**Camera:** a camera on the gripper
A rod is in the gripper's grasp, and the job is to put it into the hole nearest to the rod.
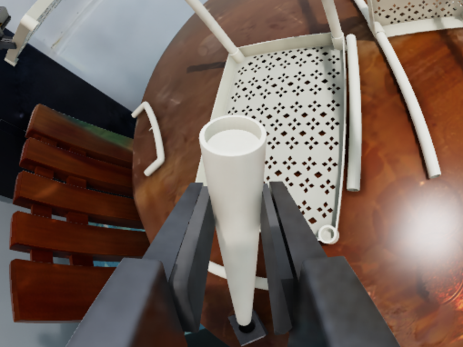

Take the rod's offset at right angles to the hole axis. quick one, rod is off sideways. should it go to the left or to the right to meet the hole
to the right
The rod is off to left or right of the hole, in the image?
Left
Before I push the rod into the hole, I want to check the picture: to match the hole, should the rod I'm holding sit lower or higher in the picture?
lower
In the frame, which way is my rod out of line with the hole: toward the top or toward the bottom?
top
